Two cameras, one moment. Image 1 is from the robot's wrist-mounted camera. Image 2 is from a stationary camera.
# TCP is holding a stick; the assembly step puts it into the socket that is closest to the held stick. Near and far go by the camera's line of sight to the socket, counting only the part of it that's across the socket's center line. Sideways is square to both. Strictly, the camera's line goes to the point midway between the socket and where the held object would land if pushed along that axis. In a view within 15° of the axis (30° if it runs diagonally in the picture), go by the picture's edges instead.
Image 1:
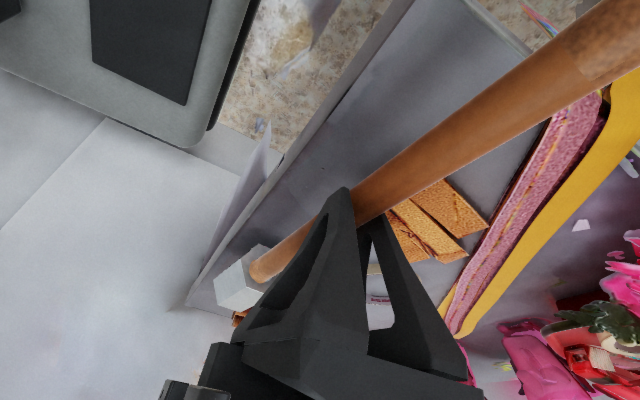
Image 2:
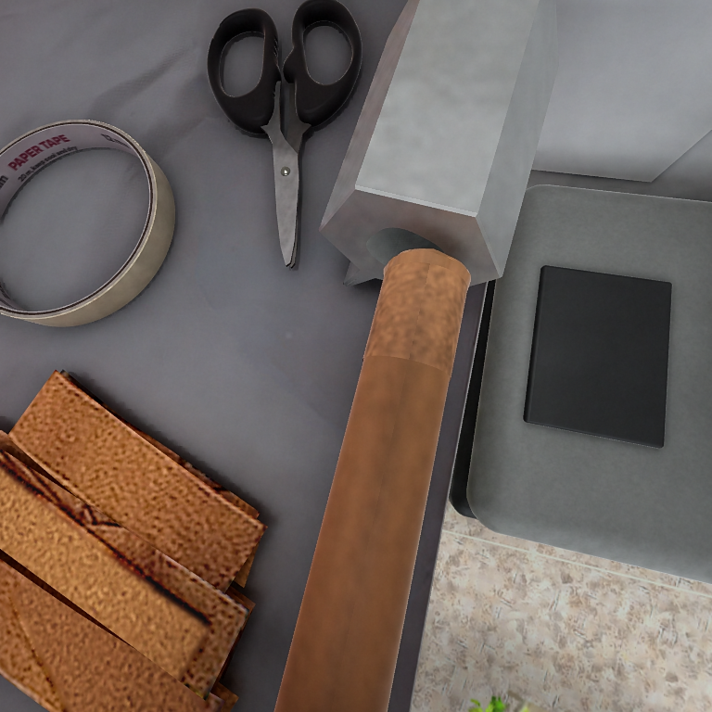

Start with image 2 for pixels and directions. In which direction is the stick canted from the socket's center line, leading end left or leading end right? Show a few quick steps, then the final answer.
Leading end at [427, 271]
50 mm back along its center line: [374, 510]
If it were straight, that would be at [358, 499]
The difference has a component of 17.2 px right
At about 5.28 px/mm, that's 17.2 / 5.28 = 3.3 mm
Its rear end leans asin(3.3 / 50) = 4° that way, so its leading end points left
=> Left
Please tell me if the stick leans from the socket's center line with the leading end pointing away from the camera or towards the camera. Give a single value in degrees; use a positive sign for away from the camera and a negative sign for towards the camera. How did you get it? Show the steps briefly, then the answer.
If it were straight, the stick would be seen about 65° from end-on
It's seen about 60° from end-on
Its rear end leans 65 - 60 = 5° towards the camera, so its leading end points away from the camera
=> +5
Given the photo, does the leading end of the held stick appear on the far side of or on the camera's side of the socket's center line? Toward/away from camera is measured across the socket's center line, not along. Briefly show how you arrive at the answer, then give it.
Image 2: leading end at [427, 271], socket at [406, 254]
Image 1: leading end at [259, 271], socket at [264, 268]
Let g be the gap along the axis, d the offset away from image 2's camera, and s the offset to the right in image 2
s ≈ 5.8 mm
In image 2 it looks 2.2 mm out along the axis: 0.89 g + 0.45 d - 0.02 s = 2.2
In image 1 it looks -0.7 mm across the axis (down is positive): -0.6 d - 0.8 s = -0.7
Solving: g = 5.9 mm, d = -6.6 mm
=> Camera's side
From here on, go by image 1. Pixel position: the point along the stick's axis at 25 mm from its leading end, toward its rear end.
[272, 262]
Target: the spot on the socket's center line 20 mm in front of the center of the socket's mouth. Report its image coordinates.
[276, 261]
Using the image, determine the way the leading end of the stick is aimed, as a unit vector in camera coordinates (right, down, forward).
[-0.52, 0.42, 0.74]
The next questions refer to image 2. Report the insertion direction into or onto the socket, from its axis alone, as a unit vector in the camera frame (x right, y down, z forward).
[0.31, -0.94, 0.14]
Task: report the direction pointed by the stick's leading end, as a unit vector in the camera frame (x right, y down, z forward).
[0.25, -0.94, 0.23]
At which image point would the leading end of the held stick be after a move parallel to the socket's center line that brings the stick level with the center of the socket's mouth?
[434, 247]
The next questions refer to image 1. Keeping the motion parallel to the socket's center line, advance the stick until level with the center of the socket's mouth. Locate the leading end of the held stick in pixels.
[256, 273]
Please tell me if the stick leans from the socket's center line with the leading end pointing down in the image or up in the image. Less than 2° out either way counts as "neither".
neither
